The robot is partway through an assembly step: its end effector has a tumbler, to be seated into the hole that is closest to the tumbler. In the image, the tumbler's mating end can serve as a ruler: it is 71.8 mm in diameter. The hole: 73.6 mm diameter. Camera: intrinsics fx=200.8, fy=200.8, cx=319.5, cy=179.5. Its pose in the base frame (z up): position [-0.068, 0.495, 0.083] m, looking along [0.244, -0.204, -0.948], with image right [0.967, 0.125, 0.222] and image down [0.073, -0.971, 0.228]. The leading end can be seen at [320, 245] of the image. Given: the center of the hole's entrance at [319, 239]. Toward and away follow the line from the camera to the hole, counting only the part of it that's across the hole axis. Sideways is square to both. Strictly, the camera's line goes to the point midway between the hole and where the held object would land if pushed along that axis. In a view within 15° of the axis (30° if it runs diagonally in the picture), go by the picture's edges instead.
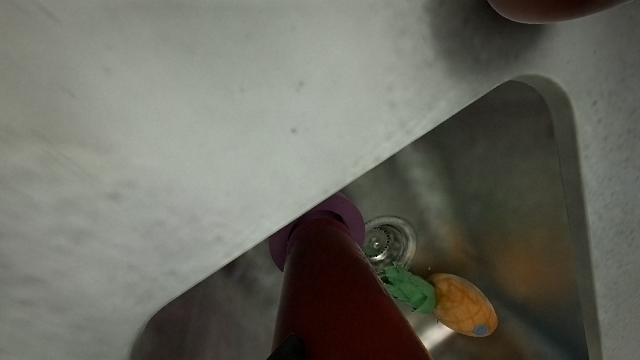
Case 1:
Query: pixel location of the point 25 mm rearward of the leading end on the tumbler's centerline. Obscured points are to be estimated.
[323, 261]

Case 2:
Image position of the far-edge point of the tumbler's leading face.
[330, 269]

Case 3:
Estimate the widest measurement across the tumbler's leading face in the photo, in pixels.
64

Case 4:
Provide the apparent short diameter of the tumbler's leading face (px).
55

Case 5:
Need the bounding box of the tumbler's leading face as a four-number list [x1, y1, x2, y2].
[287, 216, 351, 272]

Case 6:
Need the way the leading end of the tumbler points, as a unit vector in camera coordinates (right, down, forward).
[-0.13, -0.28, 0.95]

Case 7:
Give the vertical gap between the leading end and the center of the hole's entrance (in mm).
17.0

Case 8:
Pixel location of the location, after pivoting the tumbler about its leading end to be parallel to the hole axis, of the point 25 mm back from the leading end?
[326, 259]

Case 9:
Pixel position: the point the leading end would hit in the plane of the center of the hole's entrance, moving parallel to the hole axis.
[317, 237]

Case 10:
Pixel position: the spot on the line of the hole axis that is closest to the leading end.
[323, 247]

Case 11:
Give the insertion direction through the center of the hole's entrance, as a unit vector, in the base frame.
[0.00, 0.00, -1.00]

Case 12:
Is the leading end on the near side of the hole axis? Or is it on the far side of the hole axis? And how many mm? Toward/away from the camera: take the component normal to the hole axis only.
3.7 mm to the near side

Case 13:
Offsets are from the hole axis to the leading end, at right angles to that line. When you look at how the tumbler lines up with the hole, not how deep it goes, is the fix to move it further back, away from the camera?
Yes

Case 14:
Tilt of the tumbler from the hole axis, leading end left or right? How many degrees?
6° right

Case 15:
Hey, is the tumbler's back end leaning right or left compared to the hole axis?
left

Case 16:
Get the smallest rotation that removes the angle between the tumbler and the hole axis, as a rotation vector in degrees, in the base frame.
[-4, 5, 0]

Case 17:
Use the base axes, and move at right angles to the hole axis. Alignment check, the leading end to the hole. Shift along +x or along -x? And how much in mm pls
3.5 mm +x
